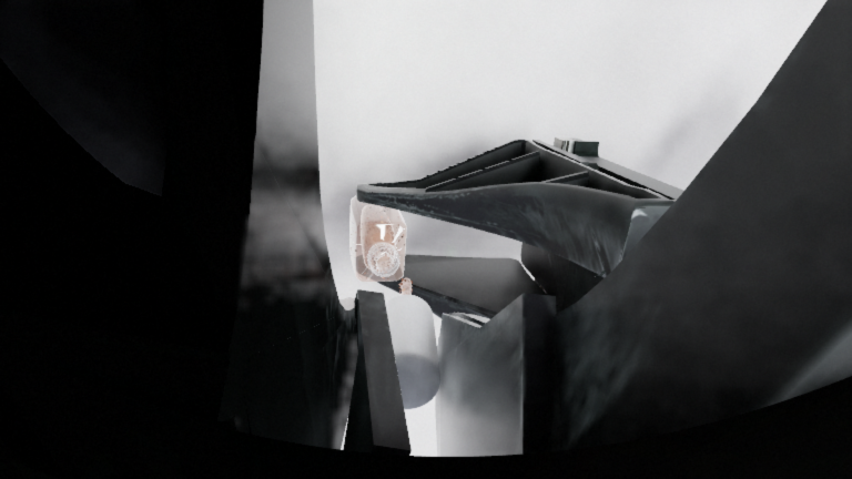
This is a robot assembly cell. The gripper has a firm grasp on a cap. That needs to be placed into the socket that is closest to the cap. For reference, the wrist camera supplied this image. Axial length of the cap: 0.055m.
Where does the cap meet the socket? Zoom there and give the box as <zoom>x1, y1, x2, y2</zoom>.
<zoom>330, 210, 450, 330</zoom>
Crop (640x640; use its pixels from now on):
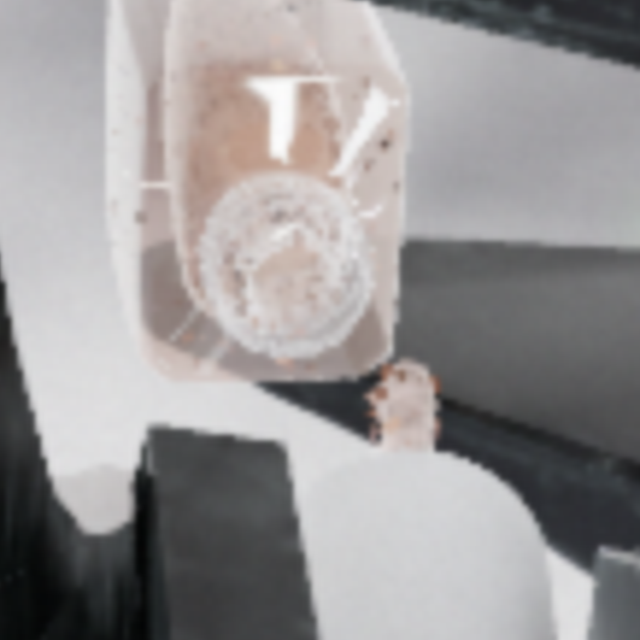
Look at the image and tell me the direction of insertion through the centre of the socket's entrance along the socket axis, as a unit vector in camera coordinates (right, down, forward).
[-0.20, -0.35, 0.92]
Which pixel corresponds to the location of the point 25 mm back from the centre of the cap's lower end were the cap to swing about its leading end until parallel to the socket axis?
(482, 591)
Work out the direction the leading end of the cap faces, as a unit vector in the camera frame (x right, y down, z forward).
[-0.04, -0.32, 0.95]
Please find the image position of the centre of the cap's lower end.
(404, 386)
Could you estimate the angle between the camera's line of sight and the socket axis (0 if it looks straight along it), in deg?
24 degrees
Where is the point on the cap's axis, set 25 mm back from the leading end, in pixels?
(405, 582)
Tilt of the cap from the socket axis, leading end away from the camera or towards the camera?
Away
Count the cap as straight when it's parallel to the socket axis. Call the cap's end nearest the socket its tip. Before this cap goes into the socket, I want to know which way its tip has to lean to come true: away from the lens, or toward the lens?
Toward the lens
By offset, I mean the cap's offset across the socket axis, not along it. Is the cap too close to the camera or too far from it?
Too close
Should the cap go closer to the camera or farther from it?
Farther
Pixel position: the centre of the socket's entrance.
(294, 290)
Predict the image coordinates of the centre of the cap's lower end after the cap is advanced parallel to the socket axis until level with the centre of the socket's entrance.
(353, 254)
